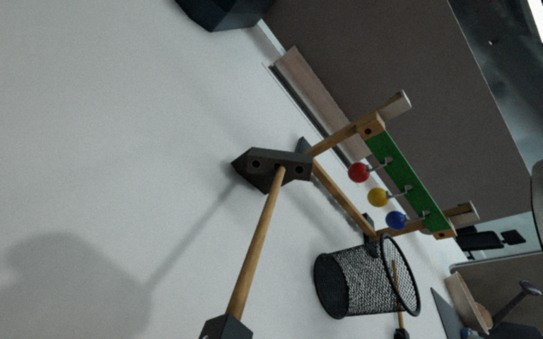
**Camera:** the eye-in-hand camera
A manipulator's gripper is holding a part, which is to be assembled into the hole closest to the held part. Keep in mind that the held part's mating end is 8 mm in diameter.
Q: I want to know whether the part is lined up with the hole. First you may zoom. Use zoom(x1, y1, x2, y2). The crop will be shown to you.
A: zoom(220, 130, 320, 230)
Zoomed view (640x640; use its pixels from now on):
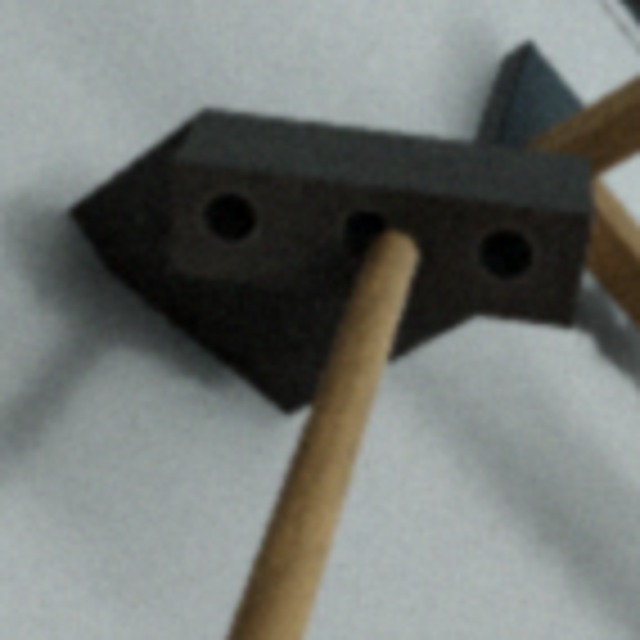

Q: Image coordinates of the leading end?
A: (394, 249)

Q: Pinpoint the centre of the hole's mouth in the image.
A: (366, 235)

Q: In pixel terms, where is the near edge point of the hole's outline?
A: (372, 212)

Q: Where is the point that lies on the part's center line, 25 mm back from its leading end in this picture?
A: (368, 326)

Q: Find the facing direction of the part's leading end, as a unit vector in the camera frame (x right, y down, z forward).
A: [0.19, -0.46, 0.87]

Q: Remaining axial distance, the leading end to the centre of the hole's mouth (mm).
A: 3.6 mm

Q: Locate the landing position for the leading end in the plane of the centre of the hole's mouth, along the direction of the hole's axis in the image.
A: (396, 241)

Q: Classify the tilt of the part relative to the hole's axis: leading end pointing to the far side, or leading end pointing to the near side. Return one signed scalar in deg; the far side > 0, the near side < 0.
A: -3.4

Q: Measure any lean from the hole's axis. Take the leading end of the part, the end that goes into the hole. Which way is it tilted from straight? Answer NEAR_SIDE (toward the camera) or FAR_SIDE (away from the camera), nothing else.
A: NEAR_SIDE

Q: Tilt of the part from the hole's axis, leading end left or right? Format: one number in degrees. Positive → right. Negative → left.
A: 2.5
